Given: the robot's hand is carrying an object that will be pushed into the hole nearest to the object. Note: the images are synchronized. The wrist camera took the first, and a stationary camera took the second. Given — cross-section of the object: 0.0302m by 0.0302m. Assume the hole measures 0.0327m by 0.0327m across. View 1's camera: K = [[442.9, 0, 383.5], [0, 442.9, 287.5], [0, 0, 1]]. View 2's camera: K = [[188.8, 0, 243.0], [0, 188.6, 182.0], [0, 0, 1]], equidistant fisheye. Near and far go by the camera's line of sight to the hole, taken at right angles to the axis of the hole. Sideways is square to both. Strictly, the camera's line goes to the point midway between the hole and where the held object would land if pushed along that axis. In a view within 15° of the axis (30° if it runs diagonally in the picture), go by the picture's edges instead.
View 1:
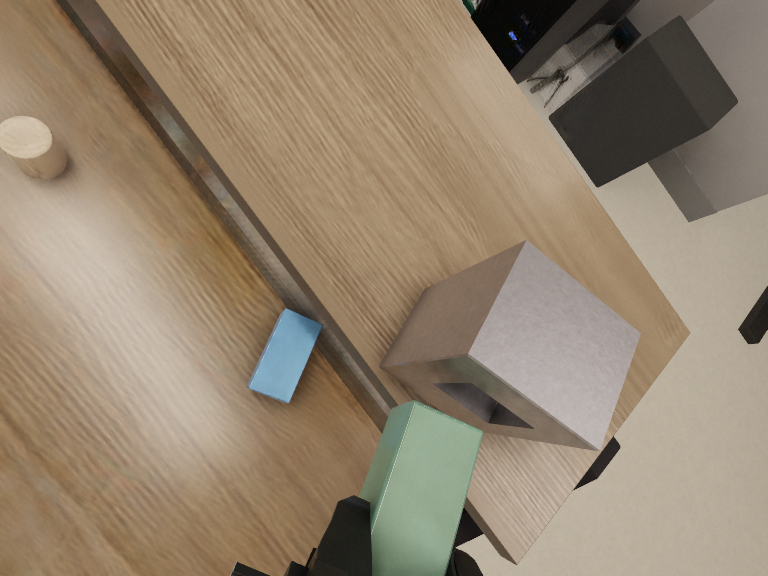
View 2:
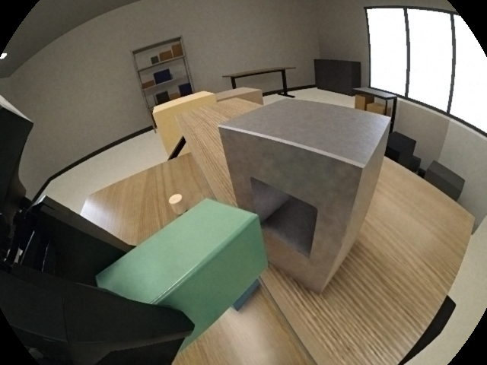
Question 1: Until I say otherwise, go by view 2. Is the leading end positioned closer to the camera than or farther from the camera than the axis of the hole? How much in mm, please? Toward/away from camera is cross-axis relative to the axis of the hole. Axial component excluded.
10.6 mm farther
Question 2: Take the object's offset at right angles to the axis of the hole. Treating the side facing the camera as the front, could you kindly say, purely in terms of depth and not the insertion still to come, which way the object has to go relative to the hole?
Toward the front
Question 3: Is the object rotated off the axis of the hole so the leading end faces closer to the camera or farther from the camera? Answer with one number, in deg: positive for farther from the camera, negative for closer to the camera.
9
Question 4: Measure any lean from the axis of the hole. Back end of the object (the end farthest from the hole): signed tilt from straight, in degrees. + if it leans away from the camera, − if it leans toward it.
-9°
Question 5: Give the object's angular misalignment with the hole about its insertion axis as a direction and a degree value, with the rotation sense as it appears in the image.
anticlockwise 8 deg
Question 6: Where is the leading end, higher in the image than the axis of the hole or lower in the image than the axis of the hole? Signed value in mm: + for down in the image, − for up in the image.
-8.7
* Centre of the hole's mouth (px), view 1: (480, 404)
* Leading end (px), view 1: (435, 418)
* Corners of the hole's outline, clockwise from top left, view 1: (431, 383), (471, 382), (535, 429), (487, 423)
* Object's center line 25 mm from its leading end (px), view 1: (415, 481)
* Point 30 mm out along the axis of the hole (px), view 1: (447, 473)
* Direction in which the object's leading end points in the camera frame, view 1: [0.35, -0.83, 0.43]
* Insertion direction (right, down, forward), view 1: [0.50, -0.78, 0.37]
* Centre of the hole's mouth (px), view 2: (281, 219)
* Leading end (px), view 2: (238, 230)
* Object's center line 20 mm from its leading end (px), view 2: (205, 259)
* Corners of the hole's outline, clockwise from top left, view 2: (249, 175), (318, 208), (309, 258), (258, 225)
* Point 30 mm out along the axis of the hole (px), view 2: (227, 266)
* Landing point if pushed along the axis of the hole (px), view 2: (260, 212)
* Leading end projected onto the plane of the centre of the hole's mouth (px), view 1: (451, 387)
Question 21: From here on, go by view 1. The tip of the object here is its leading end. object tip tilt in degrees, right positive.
-9
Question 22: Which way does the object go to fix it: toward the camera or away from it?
Away from the camera, 2.3 mm.
